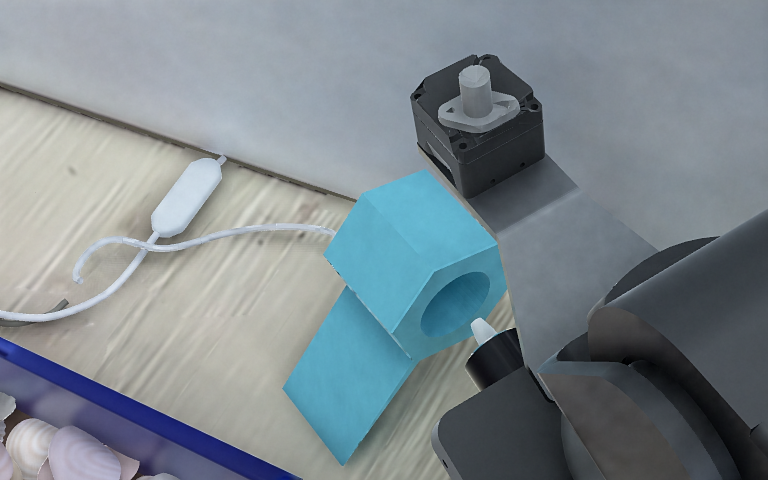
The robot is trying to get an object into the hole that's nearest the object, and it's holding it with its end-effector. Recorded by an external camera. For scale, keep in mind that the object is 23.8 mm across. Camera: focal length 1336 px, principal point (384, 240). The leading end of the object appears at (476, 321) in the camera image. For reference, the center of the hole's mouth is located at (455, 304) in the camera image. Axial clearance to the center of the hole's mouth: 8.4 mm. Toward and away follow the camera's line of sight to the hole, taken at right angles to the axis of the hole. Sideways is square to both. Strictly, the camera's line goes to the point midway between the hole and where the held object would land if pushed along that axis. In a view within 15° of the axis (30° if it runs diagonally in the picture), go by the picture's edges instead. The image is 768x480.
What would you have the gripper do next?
Tilt the object's back end 7° right and 6° to the near side, pivoting on its leading end. Shift the object 3.0 mm to the near side. Then guide it straight in.
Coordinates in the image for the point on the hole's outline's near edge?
(441, 289)
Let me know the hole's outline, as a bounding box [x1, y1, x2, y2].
[420, 271, 489, 337]
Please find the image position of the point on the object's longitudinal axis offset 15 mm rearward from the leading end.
(500, 357)
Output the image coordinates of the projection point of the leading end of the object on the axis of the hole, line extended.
(470, 321)
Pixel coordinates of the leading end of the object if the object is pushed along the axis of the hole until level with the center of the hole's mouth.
(461, 305)
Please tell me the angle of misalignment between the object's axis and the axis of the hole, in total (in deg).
10°
